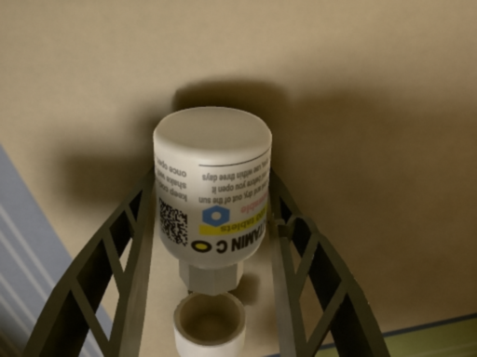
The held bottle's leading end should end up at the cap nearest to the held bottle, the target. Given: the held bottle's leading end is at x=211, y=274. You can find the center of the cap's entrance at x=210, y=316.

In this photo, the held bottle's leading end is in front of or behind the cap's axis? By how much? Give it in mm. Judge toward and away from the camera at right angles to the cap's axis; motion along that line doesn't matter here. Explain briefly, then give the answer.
Leading end at x=211, y=274, cap at x=210, y=316
Gap along the axis ≈ 24.1 mm
Pushed straight in, it lands at x=211, y=328
Its miss has a component of 12.8 px toward the viewer
Scale that way ≈ 2.59 px/mm
Offset = 12.8 / 2.59 = 4.9 mm
Answer: in front, 4.9 mm

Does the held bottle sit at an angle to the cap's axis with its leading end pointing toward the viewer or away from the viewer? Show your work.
If it were straight, the held bottle would be seen about 44° from end-on
It's seen about 50° from end-on
Its rear end leans 50 - 44 = 6° away from the viewer, so its leading end points toward the viewer
Answer: toward
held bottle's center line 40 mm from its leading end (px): x=212, y=147
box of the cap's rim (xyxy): [179, 292, 240, 341]
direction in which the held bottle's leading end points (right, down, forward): [-0.03, 0.87, 0.50]
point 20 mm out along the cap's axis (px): x=210, y=271
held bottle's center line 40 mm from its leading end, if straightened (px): x=211, y=156
